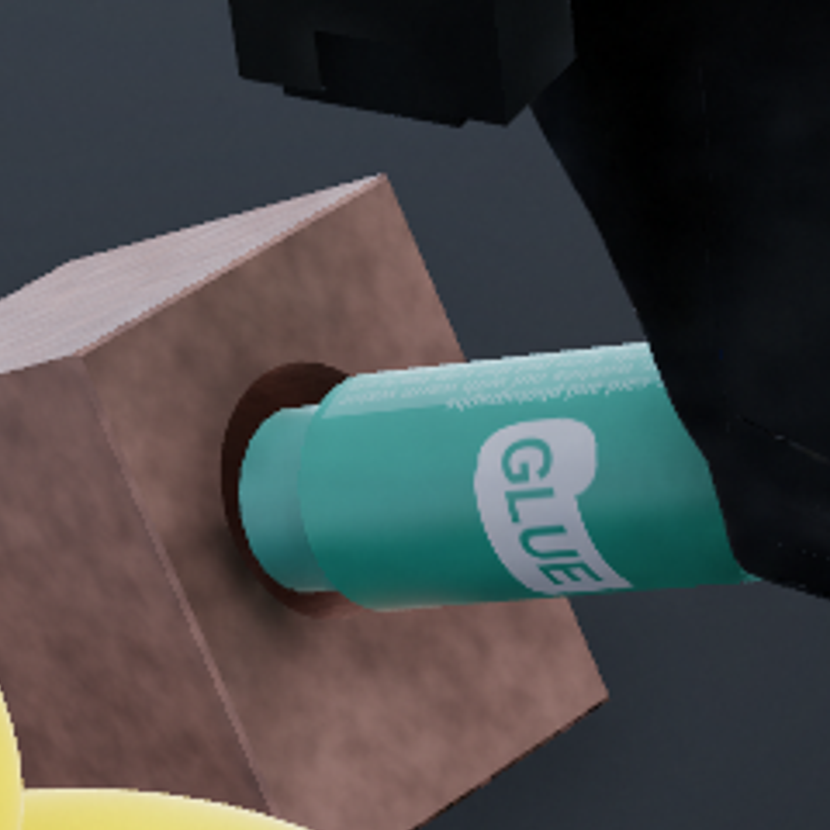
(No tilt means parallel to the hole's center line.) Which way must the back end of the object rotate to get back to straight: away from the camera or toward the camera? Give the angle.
Toward the camera, 5°

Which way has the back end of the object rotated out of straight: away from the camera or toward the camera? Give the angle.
Away from the camera, 5°

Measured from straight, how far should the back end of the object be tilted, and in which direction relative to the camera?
5°, toward the camera

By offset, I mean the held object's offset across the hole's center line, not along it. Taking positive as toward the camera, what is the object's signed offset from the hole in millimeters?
+8.1 mm

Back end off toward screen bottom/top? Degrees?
Toward screen bottom, 6°

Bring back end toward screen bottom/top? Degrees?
Toward screen top, 6°
